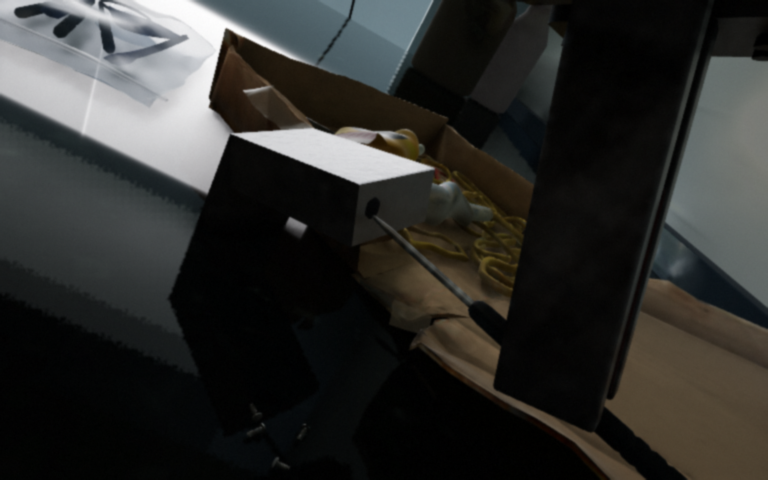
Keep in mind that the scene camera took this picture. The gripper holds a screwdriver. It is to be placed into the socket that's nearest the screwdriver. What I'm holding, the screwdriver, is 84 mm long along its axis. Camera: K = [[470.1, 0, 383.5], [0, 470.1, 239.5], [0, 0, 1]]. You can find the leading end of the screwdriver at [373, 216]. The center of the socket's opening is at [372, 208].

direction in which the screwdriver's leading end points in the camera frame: [-0.66, -0.61, 0.43]
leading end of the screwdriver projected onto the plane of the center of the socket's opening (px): [370, 215]
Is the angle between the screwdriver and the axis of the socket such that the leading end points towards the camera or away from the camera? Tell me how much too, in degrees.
towards, 5°
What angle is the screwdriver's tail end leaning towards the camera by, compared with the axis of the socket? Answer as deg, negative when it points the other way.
-5
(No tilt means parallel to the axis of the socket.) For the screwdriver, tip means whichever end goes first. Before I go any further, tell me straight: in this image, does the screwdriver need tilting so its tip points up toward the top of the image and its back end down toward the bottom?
No
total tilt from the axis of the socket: 17°
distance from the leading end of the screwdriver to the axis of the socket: 0.2 cm
